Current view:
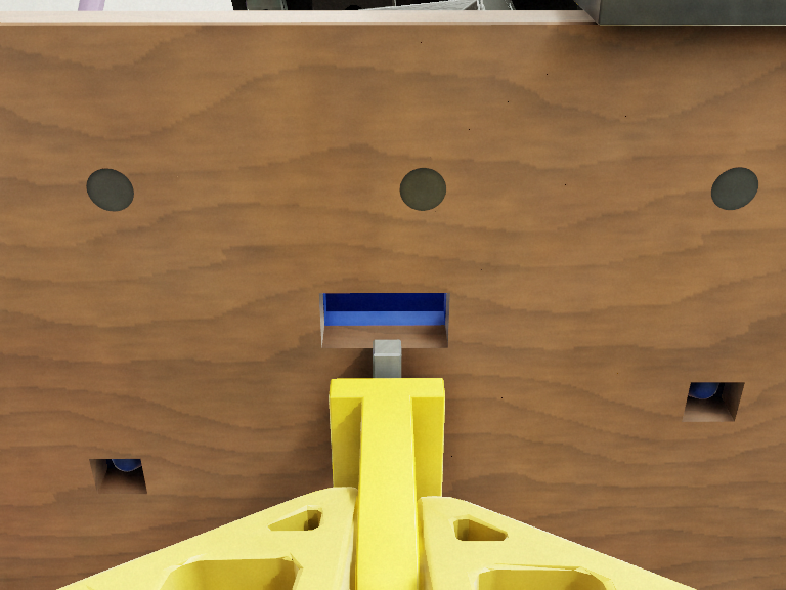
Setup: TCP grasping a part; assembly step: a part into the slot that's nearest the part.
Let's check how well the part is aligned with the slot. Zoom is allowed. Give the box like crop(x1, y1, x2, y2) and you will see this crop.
crop(140, 130, 600, 590)
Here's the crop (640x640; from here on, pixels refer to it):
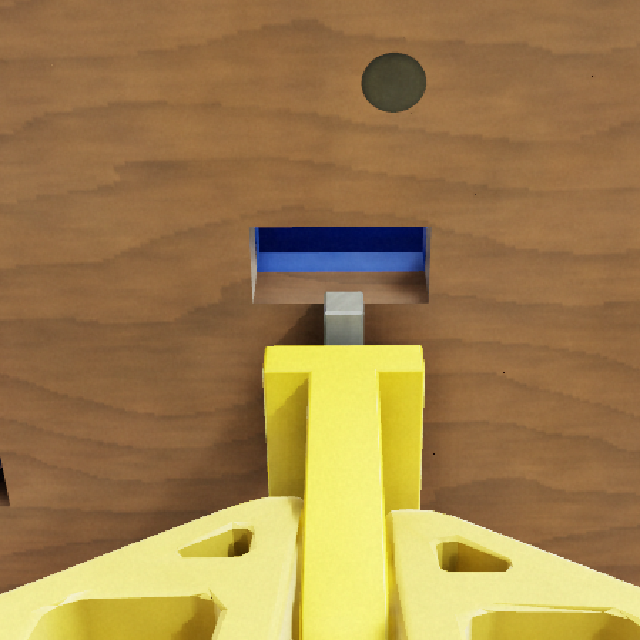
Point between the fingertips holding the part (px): (345, 567)
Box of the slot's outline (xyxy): [249, 227, 430, 302]
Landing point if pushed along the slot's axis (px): (344, 350)
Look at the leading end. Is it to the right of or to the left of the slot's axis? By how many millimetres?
0 mm
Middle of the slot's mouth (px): (340, 265)
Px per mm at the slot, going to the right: 9.9
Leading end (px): (344, 354)
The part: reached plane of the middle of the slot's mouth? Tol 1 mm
Yes
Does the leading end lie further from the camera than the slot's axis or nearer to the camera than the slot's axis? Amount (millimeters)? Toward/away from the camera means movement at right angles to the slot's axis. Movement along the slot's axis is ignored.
Further, 11 mm
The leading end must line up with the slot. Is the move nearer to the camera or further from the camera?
Nearer
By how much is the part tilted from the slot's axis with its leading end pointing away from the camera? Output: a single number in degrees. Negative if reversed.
+1
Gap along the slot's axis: 1 mm
